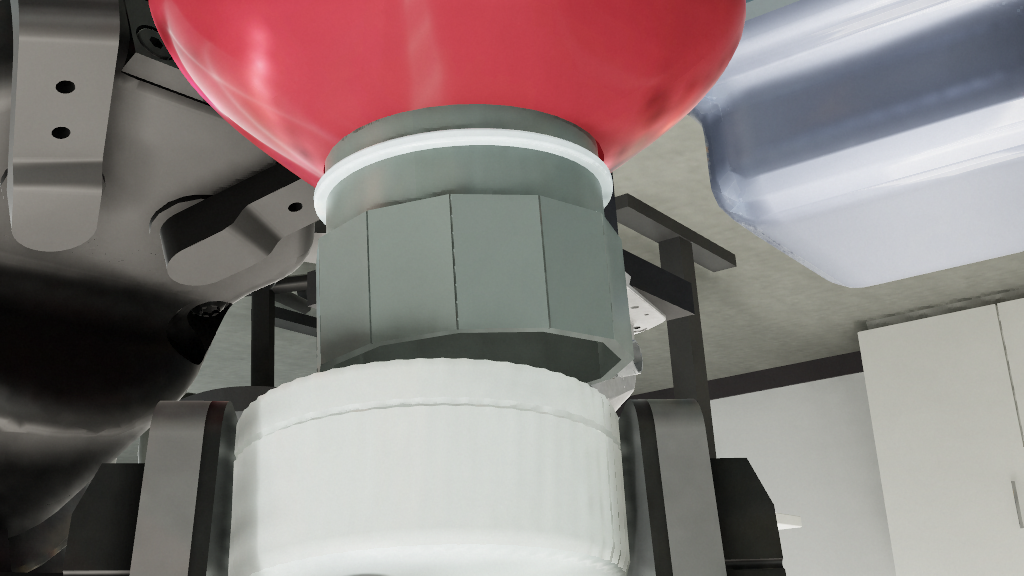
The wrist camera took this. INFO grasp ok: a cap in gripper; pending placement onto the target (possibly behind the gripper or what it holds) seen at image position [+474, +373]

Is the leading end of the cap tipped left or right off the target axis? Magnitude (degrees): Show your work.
Leading end at (429, 428)
10 mm back along its center line: (431, 519)
If it were straight, that would be at (432, 521)
The difference has a component of 1.3 px left
At about 9.51 px/mm, that's 1.3 / 9.51 = 0.1 mm
Its tail end leans asin(0.1 / 10) = 1° that way, so its leading end points right
=> right, 1°

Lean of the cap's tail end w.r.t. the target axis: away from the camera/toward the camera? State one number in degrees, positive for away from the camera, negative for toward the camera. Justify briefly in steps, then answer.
If it were straight, the cap would be seen about 79° from end-on
It's seen about 71° from end-on
Its tail end leans 79 - 71 = 8° toward the camera, so its leading end points away from the camera
=> -8

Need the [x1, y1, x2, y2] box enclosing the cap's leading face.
[235, 356, 616, 481]

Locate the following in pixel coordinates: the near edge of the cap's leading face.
(422, 356)

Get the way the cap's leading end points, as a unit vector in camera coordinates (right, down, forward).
[-0.05, -0.90, 0.43]

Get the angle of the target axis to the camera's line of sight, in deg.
77°

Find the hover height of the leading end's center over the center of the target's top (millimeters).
6.0 mm

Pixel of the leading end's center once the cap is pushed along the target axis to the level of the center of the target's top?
(427, 374)

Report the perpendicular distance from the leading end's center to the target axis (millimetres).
5.2 mm
